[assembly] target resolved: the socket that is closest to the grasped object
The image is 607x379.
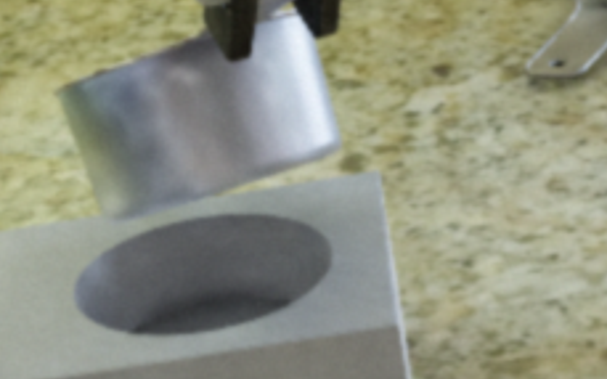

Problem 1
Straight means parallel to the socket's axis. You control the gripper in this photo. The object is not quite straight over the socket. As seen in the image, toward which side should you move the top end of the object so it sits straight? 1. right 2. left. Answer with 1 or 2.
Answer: 1
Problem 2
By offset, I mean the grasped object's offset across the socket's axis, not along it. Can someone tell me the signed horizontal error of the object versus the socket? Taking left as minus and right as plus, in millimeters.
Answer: +11.9 mm
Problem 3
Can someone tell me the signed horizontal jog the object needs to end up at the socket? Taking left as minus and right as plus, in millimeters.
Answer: -11.9 mm
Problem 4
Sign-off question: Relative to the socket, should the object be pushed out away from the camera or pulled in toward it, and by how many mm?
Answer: In toward the camera, 13.2 mm
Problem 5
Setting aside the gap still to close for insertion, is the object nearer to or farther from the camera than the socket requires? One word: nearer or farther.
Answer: farther
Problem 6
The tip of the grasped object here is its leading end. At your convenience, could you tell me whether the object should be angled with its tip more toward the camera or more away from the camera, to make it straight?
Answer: Away
